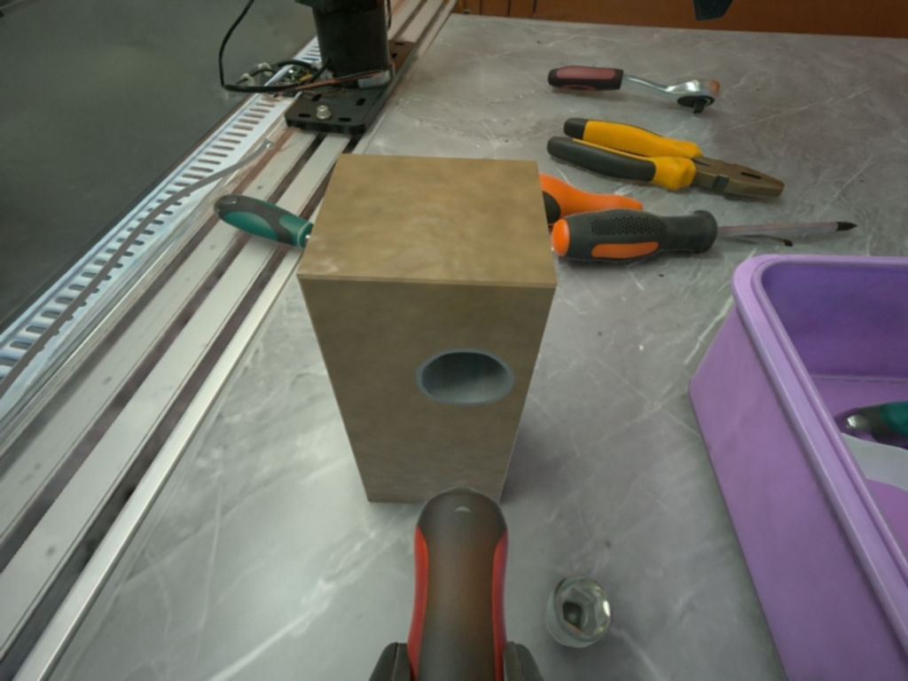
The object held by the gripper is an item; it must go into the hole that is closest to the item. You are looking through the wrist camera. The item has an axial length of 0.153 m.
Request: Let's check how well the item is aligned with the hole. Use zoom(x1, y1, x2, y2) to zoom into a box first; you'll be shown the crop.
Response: zoom(120, 151, 650, 681)
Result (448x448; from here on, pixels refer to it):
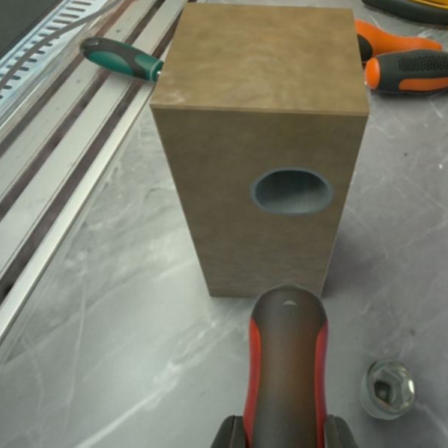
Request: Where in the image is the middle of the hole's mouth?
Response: [291, 193]
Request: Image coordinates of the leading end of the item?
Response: [290, 288]
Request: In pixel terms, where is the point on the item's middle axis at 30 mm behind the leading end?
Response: [284, 424]
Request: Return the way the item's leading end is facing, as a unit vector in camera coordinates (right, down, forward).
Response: [0.05, -0.83, 0.56]
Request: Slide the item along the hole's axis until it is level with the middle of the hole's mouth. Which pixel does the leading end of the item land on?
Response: [291, 198]
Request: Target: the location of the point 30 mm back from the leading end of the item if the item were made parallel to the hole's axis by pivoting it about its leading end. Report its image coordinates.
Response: [288, 424]
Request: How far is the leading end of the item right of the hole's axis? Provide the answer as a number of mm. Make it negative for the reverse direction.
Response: 0
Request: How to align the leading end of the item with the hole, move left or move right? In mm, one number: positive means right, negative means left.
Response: 0
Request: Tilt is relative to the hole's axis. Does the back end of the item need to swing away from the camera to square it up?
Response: No
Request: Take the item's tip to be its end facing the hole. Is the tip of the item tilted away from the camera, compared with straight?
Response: No
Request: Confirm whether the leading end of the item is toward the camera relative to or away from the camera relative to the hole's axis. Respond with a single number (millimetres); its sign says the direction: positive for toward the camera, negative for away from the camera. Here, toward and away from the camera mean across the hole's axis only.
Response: -2
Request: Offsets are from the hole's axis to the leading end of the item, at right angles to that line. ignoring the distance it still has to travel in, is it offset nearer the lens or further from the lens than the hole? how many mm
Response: further from the lens, 2 mm
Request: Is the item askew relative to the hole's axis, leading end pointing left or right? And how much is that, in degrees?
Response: right, 1.4°
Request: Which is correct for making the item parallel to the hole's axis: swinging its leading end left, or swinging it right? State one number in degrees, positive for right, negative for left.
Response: -1.4
